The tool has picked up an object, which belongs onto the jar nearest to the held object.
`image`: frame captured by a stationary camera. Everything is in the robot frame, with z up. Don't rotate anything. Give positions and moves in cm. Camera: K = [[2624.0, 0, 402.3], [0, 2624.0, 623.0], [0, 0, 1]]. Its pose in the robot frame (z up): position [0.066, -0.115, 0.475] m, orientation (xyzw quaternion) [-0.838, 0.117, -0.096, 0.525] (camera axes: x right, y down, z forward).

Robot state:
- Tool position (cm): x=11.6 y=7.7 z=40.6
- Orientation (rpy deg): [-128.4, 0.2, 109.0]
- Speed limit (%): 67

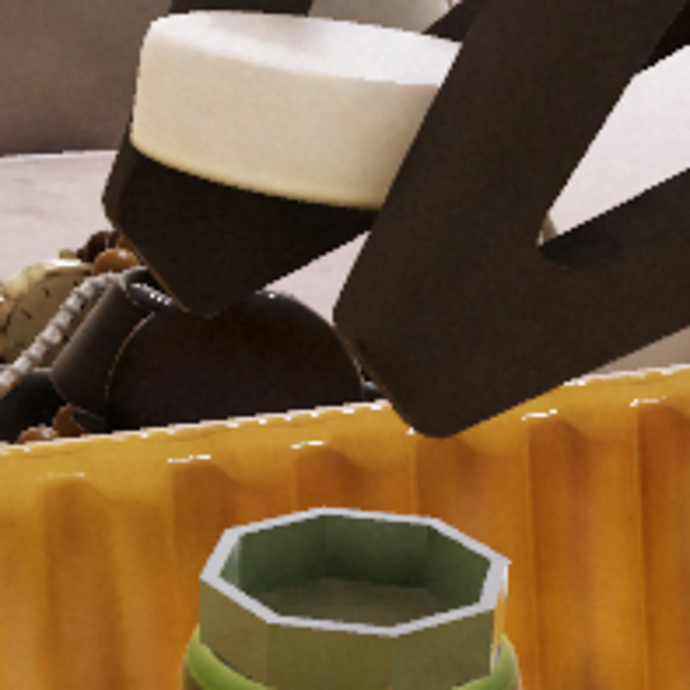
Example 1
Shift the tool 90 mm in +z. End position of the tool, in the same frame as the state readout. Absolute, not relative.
x=11.6 y=7.7 z=49.6
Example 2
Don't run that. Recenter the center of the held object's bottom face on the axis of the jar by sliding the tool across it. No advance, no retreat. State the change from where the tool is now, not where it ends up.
x=0.3 y=-0.1 z=0.0
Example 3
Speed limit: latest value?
67%
